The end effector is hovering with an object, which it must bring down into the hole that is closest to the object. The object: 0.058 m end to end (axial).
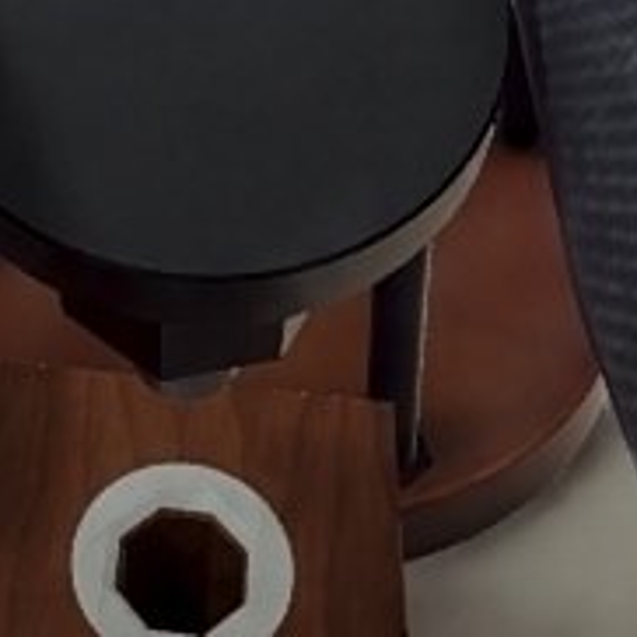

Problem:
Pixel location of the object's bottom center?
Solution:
[184, 362]
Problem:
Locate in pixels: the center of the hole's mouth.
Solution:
[182, 561]
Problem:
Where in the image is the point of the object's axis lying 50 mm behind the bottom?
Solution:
[195, 46]
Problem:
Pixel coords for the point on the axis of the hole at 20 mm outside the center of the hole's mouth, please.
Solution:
[186, 397]
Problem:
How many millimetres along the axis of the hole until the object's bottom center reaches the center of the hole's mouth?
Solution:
17.4 mm
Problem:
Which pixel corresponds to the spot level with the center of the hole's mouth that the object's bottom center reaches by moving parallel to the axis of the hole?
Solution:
[181, 500]
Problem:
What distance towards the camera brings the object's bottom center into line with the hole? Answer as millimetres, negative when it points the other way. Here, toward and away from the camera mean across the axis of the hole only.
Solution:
6.1
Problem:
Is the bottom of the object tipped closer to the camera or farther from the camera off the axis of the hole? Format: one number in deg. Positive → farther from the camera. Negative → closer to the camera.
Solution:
20
